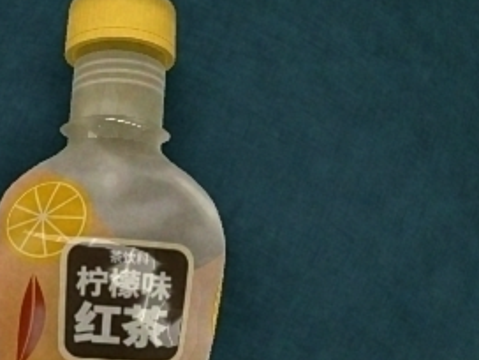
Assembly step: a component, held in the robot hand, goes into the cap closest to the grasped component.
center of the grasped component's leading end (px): (120, 68)
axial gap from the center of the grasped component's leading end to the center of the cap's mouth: 2.4 mm
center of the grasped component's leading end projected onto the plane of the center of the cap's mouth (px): (120, 61)
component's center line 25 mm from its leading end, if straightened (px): (115, 147)
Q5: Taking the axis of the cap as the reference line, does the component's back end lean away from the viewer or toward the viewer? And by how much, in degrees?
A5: 1 degree toward
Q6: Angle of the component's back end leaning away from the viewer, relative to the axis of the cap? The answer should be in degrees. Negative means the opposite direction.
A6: -1
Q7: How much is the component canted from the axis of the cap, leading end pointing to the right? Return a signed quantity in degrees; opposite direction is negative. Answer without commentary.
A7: 1
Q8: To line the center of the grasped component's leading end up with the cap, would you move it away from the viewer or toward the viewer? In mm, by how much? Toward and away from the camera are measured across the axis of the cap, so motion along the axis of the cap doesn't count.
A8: 1.7 mm toward
